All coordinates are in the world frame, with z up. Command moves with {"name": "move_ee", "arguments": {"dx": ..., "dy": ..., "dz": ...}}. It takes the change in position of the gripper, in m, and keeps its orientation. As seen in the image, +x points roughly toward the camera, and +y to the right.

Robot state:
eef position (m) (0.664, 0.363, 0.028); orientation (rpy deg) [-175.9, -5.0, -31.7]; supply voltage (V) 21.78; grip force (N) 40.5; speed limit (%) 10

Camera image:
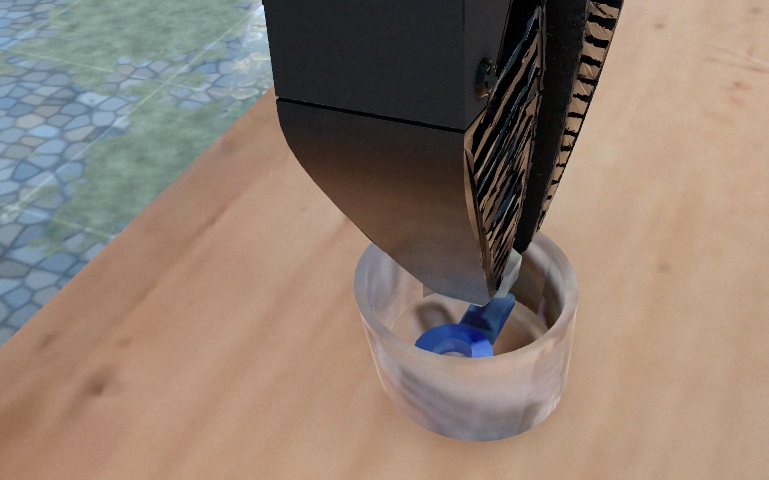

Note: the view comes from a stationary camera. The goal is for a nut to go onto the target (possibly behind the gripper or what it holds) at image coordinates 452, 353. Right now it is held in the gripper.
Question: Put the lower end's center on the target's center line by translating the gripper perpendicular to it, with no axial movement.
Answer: {"name": "move_ee", "arguments": {"dx": 0.000, "dy": -0.006, "dz": 0.000}}
